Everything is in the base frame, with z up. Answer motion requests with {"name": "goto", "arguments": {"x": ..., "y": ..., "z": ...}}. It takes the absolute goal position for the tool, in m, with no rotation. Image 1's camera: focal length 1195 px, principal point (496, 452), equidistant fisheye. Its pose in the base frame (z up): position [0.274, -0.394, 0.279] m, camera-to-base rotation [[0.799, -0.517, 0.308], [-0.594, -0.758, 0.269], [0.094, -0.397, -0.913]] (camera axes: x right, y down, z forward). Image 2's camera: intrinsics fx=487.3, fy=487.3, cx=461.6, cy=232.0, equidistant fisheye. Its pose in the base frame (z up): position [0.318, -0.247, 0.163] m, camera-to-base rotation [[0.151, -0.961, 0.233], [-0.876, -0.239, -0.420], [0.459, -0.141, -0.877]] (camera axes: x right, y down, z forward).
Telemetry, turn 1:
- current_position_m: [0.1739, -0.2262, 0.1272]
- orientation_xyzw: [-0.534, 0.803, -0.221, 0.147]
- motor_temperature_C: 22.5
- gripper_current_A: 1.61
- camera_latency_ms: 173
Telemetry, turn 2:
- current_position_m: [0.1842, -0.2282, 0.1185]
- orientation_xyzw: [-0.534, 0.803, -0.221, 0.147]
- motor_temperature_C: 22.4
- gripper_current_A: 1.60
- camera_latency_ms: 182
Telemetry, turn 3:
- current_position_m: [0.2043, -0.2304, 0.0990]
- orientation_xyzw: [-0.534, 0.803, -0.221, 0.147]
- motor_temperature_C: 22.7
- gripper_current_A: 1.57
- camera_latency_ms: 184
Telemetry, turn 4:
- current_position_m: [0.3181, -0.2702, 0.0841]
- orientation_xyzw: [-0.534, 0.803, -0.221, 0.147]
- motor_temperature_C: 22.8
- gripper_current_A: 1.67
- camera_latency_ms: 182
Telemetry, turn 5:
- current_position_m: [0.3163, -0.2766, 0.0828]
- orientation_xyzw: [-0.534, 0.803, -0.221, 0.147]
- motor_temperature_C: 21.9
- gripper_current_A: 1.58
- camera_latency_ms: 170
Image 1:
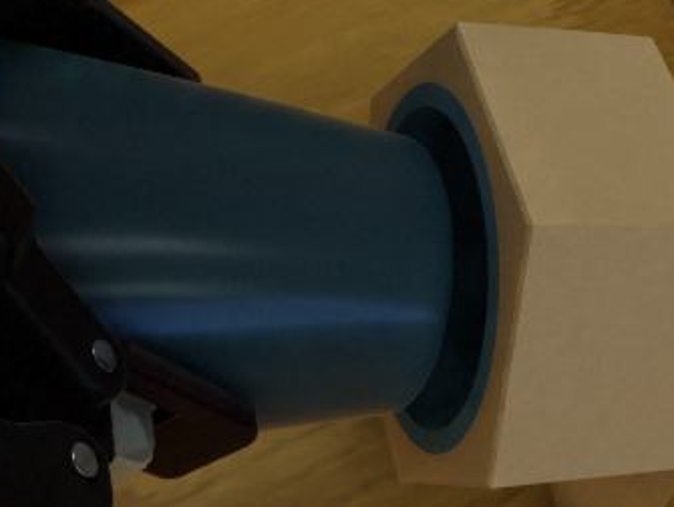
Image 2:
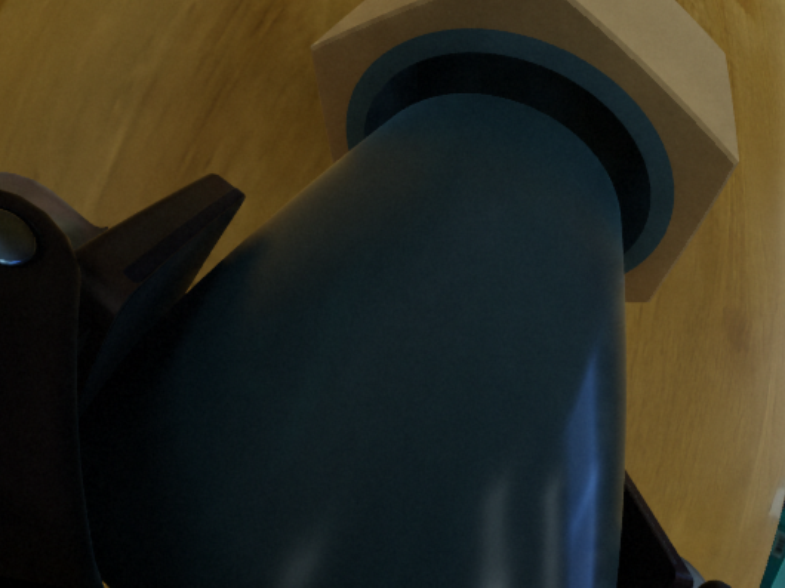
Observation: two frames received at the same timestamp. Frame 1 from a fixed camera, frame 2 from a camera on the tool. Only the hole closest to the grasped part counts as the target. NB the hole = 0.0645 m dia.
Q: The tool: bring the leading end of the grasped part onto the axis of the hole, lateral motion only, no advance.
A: {"name": "goto", "arguments": {"x": 0.3168, "y": -0.2762, "z": 0.0841}}

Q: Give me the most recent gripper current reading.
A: 1.58 A

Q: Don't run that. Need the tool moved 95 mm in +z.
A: {"name": "goto", "arguments": {"x": 0.3163, "y": -0.2766, "z": 0.1778}}

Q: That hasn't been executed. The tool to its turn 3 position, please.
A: {"name": "goto", "arguments": {"x": 0.2043, "y": -0.2304, "z": 0.0990}}
